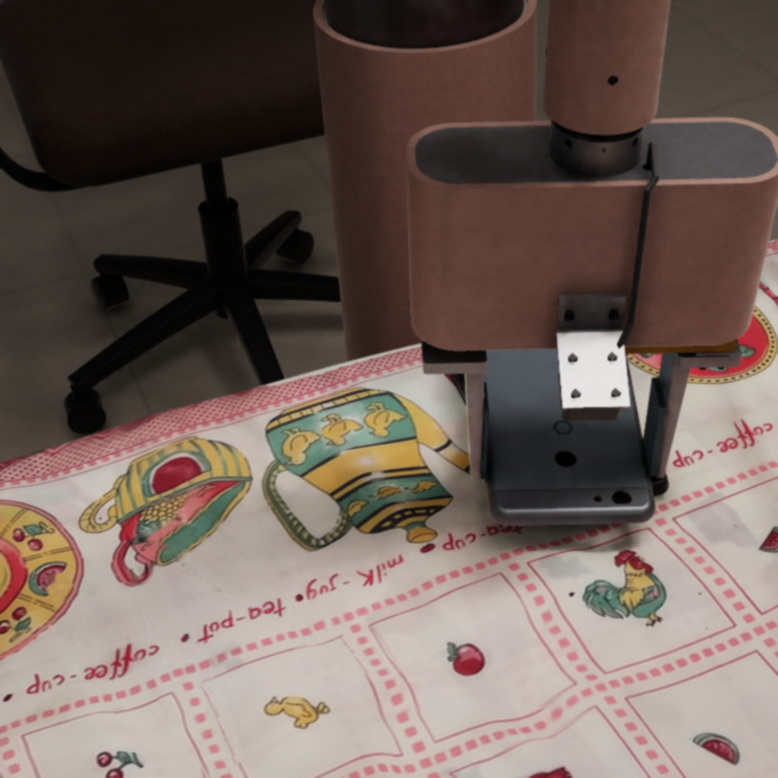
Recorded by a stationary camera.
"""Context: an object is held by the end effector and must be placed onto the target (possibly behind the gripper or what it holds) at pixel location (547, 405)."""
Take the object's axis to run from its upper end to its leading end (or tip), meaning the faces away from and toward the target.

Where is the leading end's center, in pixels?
x=556, y=402

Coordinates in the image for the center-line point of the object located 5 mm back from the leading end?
x=557, y=395

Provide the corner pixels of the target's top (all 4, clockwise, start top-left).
x=437, y=339, x=562, y=312, x=672, y=480, x=528, y=514

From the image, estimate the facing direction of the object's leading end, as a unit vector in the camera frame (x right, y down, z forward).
[0.00, 0.69, 0.73]

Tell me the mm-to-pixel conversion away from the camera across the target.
1.2

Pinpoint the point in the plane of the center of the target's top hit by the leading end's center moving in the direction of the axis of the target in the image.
x=555, y=438

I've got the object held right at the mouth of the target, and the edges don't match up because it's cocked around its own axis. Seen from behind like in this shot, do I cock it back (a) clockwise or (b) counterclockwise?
b

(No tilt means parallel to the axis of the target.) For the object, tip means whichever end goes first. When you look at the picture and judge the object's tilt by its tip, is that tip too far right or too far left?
The tip is too far left.

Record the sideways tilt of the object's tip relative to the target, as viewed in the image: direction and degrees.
Left, 4°

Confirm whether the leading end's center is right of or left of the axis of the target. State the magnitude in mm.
right, 5 mm

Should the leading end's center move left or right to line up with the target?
left

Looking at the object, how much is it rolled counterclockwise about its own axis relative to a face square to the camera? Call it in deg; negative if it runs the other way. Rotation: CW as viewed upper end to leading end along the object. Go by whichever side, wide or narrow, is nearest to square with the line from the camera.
11

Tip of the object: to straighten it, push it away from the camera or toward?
Toward

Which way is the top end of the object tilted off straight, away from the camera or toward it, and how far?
Toward the camera, 8 degrees

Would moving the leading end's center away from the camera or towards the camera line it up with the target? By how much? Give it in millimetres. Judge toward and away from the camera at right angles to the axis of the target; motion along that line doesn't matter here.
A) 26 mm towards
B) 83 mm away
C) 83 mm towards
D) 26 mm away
D
